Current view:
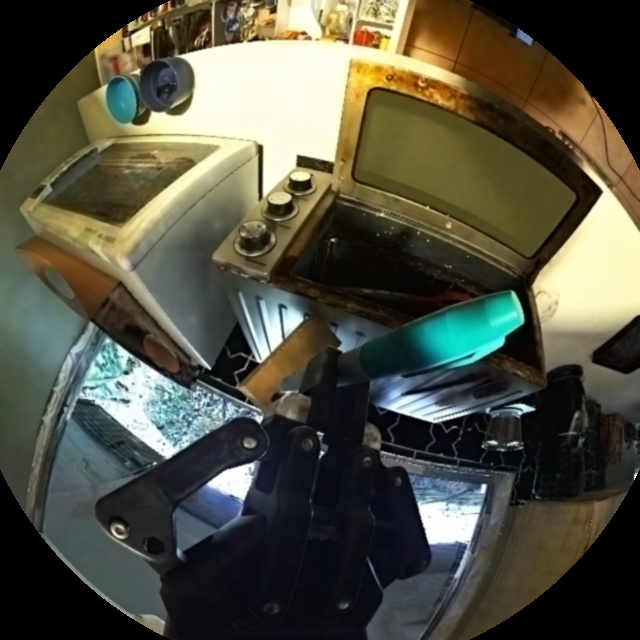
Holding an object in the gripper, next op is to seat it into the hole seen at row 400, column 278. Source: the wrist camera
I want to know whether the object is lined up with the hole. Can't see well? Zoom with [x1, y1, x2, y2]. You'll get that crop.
[230, 320, 330, 420]
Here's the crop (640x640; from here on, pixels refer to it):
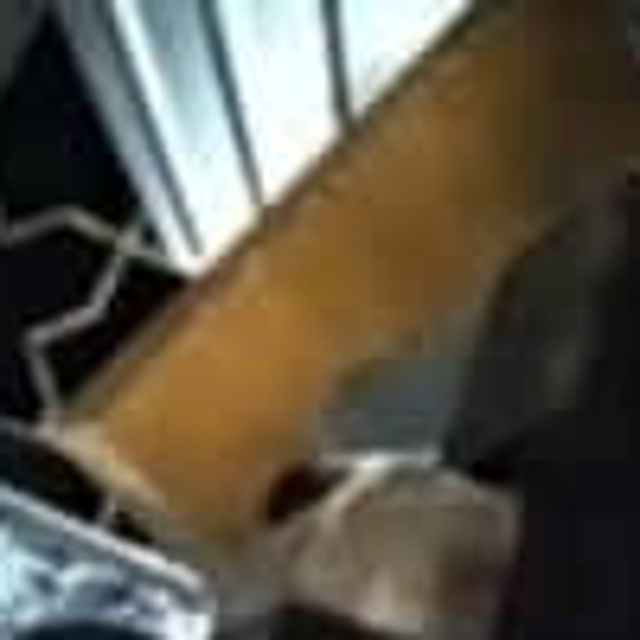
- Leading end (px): (344, 425)
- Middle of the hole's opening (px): (313, 512)
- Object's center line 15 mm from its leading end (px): (393, 412)
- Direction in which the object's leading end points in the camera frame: [-0.48, 0.33, 0.81]
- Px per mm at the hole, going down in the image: 7.4
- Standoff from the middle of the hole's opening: 33 mm
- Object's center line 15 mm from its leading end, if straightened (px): (397, 420)
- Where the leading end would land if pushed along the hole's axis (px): (250, 432)
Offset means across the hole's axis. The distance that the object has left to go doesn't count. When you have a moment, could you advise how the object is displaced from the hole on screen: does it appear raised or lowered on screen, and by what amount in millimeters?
Raised, 11 mm
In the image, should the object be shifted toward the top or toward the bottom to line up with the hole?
Toward the bottom
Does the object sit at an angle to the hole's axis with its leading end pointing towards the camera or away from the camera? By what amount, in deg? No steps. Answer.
1.7° away
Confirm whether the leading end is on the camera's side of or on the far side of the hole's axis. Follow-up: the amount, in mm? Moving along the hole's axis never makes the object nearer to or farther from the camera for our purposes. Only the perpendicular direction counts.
9 mm to the camera's side
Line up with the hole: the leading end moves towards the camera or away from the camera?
Away
